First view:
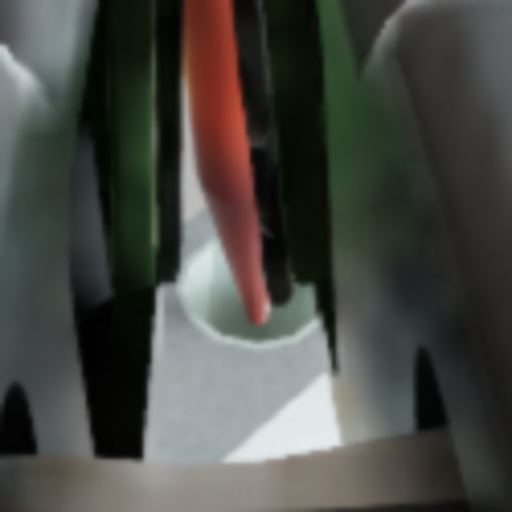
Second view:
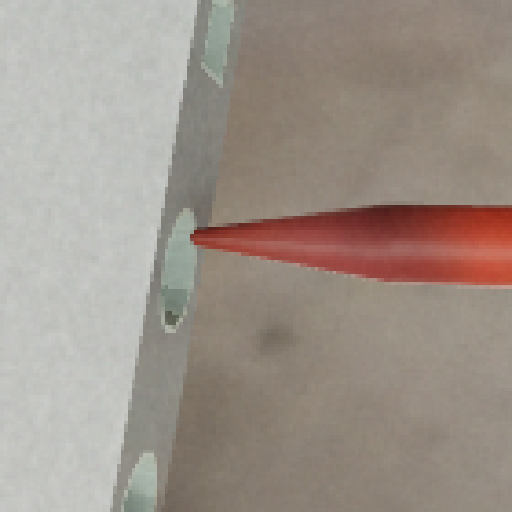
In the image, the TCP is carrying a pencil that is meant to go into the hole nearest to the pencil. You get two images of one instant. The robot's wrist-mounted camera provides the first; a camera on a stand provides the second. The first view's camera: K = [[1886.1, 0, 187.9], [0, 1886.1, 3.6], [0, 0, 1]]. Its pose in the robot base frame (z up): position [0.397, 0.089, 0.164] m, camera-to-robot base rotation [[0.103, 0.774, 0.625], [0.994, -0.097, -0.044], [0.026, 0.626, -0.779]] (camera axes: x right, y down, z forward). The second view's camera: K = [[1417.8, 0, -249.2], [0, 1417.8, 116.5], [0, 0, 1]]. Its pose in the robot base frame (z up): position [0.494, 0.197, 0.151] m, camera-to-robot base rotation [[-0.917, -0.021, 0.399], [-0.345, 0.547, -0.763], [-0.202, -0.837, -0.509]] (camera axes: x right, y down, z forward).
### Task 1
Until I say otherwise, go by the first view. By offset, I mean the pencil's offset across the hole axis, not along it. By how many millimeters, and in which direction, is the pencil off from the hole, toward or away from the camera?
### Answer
4 mm toward the camera
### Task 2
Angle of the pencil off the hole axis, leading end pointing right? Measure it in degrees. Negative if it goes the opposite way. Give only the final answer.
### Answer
+8
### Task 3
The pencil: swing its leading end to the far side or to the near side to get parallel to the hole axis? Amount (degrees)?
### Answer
Near side, 4°
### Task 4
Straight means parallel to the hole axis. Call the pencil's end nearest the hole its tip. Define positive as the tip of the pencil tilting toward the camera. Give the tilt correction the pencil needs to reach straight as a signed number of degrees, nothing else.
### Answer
4
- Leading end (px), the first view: (257, 320)
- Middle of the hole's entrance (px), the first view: (253, 289)
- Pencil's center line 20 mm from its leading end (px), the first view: (241, 143)
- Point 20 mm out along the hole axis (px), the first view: (277, 105)
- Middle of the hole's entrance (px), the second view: (179, 271)
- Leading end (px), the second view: (189, 237)
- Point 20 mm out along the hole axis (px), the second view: (401, 309)
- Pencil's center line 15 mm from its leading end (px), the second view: (360, 242)
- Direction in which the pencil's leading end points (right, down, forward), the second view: [-0.90, 0.01, 0.44]
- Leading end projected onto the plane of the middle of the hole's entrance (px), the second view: (176, 235)
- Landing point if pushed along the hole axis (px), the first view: (256, 330)
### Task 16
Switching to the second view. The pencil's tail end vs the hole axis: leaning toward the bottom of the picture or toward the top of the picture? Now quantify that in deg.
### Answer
Up, 8°
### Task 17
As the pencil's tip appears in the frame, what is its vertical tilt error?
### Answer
Tip tilted down
